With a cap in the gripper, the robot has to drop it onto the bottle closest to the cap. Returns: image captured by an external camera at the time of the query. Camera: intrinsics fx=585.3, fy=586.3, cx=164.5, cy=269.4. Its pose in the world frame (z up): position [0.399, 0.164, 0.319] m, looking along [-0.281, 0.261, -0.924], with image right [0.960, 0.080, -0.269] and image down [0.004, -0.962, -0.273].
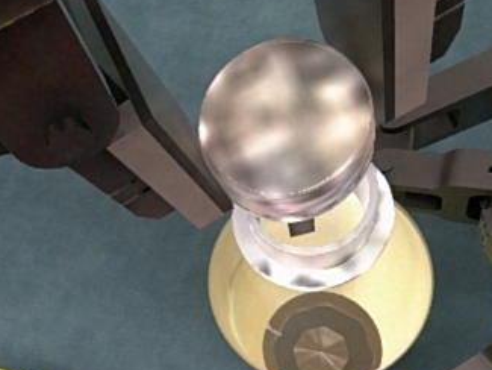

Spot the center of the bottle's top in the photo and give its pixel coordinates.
(308, 191)

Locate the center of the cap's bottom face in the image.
(289, 143)

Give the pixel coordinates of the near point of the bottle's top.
(317, 255)

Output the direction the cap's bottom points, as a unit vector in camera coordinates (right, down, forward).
[0.31, 0.11, 0.95]

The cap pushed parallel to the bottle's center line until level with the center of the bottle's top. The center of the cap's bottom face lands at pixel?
(293, 167)

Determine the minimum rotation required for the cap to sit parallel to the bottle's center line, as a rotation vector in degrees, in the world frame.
[-9, 2, 0]

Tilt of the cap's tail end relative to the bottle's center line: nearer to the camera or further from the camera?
nearer

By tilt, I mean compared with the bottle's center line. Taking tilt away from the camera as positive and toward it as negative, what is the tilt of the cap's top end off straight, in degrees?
-9°

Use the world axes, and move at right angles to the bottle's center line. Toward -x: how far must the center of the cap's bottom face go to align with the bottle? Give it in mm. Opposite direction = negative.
-3

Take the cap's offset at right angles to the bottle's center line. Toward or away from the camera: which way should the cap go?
Toward the camera

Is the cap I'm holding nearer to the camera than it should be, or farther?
It's farther than it should be.

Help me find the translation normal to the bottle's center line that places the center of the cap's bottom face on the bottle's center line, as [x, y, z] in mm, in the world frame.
[2.9, -5.0, 0.0]

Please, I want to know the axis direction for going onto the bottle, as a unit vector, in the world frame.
[0.00, 0.00, -1.00]

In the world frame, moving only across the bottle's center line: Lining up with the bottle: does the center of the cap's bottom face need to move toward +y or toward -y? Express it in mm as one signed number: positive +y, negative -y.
-5
